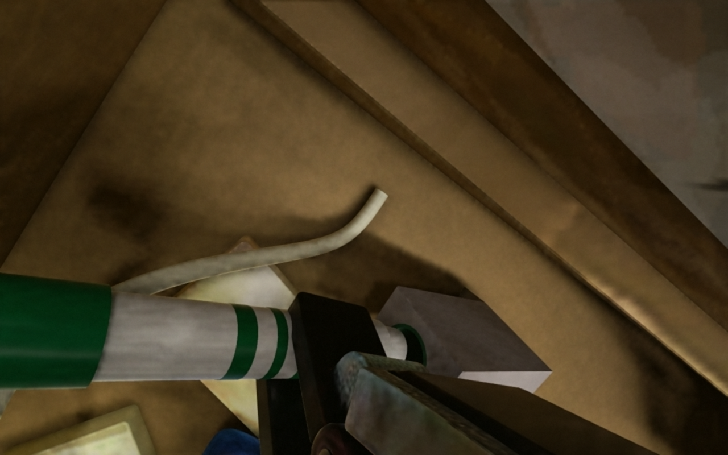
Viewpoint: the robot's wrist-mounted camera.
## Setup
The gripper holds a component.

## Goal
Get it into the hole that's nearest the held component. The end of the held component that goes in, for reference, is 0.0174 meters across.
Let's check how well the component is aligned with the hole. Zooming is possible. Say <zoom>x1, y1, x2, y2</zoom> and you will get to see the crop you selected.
<zoom>190, 185, 460, 455</zoom>
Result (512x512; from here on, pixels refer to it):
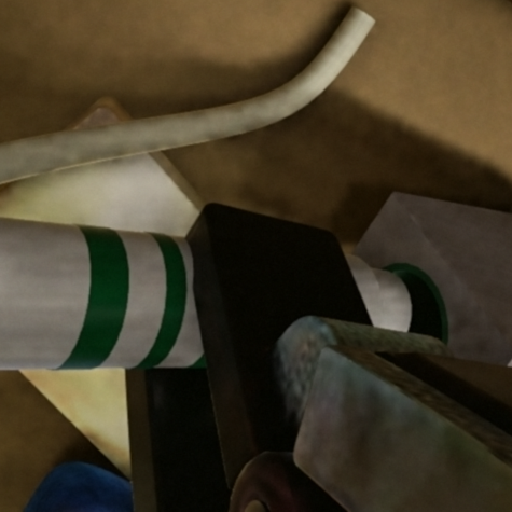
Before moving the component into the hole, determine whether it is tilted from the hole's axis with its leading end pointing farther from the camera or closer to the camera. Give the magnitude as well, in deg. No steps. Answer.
0 degrees
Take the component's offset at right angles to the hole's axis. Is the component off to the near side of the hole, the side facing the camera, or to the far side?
far
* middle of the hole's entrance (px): (399, 327)
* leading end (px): (383, 310)
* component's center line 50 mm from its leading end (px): (110, 297)
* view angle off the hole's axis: 43 degrees
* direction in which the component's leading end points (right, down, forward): [0.75, 0.22, 0.63]
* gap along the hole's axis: 2 mm
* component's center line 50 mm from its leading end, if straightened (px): (111, 297)
